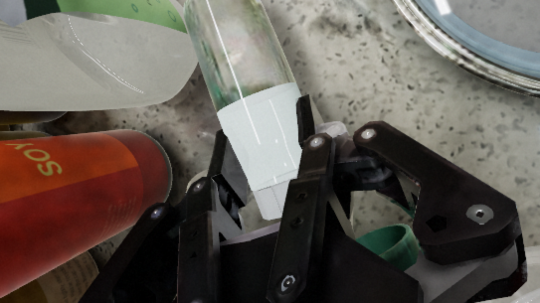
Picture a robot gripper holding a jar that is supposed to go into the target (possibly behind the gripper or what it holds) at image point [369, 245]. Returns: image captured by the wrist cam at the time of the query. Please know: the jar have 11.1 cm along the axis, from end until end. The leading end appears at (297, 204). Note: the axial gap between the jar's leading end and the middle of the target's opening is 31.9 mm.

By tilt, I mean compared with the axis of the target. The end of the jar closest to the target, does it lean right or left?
It leans left.

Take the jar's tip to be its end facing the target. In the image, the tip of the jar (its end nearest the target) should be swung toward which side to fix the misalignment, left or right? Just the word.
right

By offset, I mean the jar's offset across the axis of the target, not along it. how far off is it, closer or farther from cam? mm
farther, 3.6 mm

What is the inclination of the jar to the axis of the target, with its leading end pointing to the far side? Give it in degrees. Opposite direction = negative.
3.4

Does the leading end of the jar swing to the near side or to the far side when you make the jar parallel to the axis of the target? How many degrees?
3.4° to the near side

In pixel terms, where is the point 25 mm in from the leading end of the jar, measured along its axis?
(279, 156)

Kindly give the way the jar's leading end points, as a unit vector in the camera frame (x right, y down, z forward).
[0.37, 0.93, -0.03]

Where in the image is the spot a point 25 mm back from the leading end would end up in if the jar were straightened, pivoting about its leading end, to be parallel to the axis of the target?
(274, 158)

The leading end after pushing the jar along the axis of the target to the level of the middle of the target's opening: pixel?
(328, 264)
